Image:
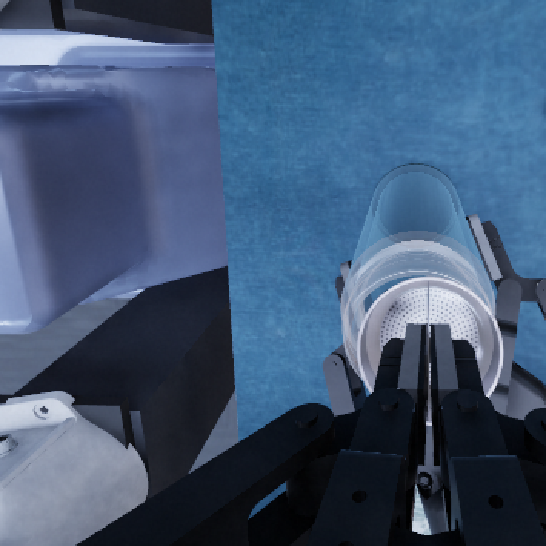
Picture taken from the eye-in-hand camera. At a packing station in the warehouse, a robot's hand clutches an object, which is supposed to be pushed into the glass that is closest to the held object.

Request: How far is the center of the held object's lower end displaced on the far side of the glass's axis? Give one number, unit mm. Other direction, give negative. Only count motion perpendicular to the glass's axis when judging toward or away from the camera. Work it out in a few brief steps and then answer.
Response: Leading end at (429, 337), glass at (418, 339)
Gap along the axis ≈ 9.2 mm
Pushed straight in, it lands at (428, 324)
Its miss has a component of 14.4 px towards the camera
Scale that way ≈ 2.22 px/mm
Offset = 14.4 / 2.22 = 6.5 mm
=> -6.5
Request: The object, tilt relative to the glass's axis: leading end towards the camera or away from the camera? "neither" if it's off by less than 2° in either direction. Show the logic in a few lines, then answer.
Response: If it were straight, the object would be seen about 33° from end-on
It's seen about 17° from end-on
Its tail end leans 33 - 17 = 16° towards the camera, so its leading end points away from the camera
=> away
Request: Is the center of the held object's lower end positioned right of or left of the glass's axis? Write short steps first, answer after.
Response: Leading end at (429, 337), glass at (418, 339)
Gap along the axis ≈ 9.2 mm
Pushed straight in, it lands at (428, 324)
Its miss has a component of 10.5 px right
Scale that way ≈ 2.49 px/mm
Offset = 10.5 / 2.49 = 4.2 mm
=> right
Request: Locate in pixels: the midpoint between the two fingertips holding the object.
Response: (428, 360)
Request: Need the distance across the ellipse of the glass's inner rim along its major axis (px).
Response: 137 px
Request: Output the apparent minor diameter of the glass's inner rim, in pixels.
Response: 120 px
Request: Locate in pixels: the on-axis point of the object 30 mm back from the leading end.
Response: (430, 367)
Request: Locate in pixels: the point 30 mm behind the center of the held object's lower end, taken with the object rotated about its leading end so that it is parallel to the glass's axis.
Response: (432, 393)
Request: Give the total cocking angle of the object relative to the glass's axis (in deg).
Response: 16°
